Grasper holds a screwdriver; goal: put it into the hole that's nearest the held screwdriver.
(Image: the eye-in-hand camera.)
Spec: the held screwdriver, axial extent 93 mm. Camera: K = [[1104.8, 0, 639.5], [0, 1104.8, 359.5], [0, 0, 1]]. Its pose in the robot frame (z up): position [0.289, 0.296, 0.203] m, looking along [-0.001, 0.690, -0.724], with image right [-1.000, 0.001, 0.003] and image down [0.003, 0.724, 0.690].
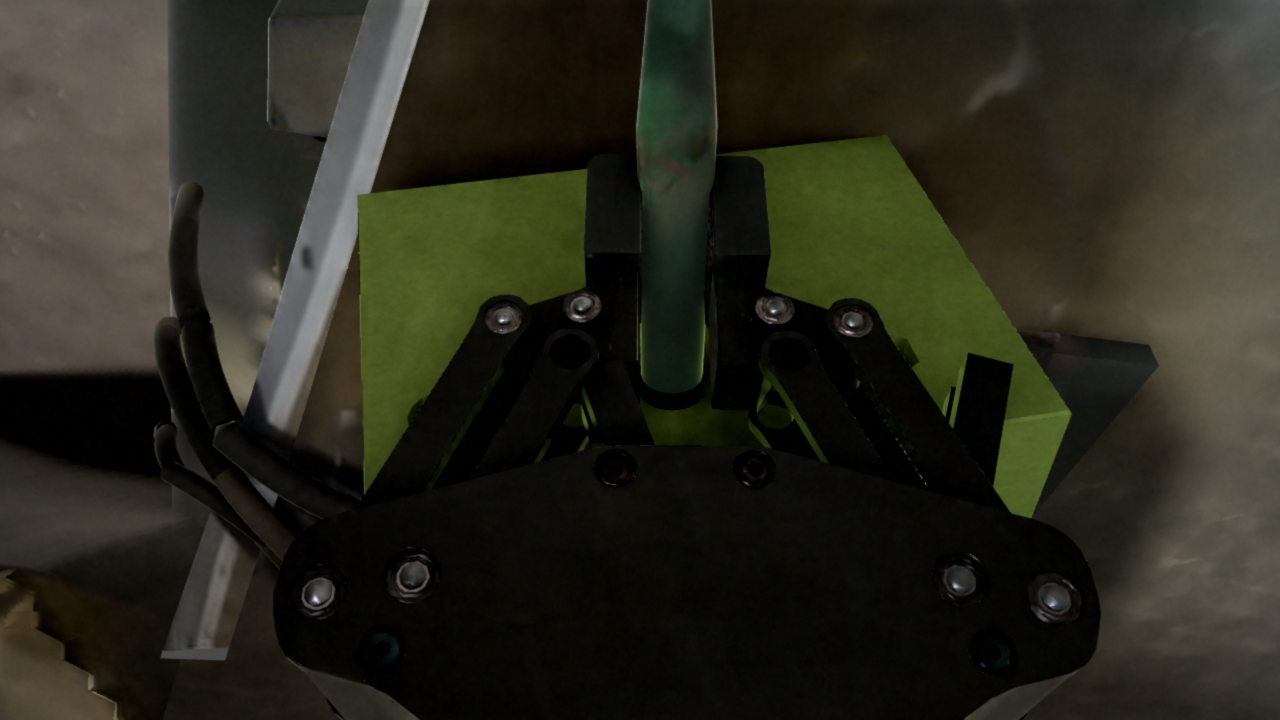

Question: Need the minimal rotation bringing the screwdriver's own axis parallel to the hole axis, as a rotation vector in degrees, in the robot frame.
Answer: [-5, 0, 0]
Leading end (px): (671, 378)
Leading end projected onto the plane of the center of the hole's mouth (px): (671, 381)
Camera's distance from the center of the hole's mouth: 18.0 cm
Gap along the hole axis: 0.7 mm
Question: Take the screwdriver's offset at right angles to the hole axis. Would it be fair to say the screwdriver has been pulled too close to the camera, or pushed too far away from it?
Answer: pushed
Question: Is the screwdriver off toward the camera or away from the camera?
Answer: away from the camera
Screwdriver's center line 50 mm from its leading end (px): (678, 92)
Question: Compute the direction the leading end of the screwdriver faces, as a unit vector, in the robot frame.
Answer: [0.00, 1.00, 0.09]
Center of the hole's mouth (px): (671, 384)
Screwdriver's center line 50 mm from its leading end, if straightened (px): (678, 108)
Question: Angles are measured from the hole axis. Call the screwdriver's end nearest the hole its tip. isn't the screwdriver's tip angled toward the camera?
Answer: yes
